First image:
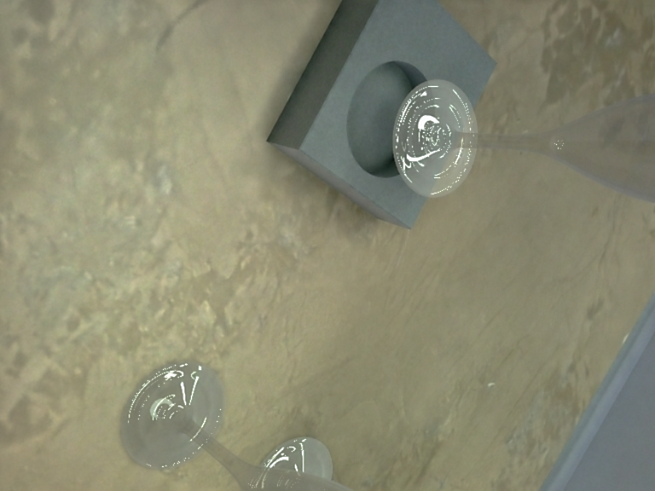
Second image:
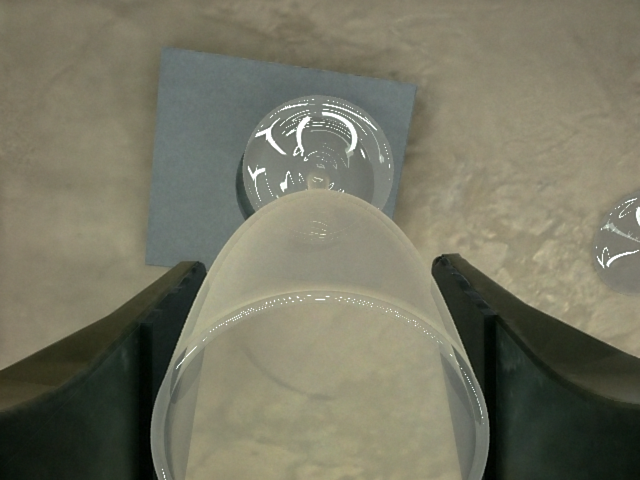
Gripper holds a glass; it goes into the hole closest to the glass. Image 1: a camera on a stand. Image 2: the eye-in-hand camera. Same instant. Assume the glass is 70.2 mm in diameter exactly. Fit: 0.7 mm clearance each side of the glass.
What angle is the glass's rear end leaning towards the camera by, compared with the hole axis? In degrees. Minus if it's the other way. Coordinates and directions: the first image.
0
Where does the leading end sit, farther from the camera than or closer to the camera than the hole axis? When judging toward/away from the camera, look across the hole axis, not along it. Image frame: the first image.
farther
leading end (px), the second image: (318, 171)
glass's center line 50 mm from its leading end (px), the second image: (317, 197)
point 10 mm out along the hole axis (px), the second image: (307, 190)
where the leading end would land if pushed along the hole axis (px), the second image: (311, 161)
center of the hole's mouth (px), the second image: (305, 186)
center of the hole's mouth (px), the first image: (392, 120)
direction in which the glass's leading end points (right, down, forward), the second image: [0.00, -0.31, 0.95]
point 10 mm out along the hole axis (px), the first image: (403, 122)
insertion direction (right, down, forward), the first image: [-0.60, -0.24, 0.76]
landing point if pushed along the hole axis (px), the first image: (403, 132)
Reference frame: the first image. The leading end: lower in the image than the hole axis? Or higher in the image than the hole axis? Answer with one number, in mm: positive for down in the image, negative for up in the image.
6.0
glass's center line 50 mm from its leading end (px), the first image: (499, 141)
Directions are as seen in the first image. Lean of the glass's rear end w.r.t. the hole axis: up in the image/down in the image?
up
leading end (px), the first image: (434, 139)
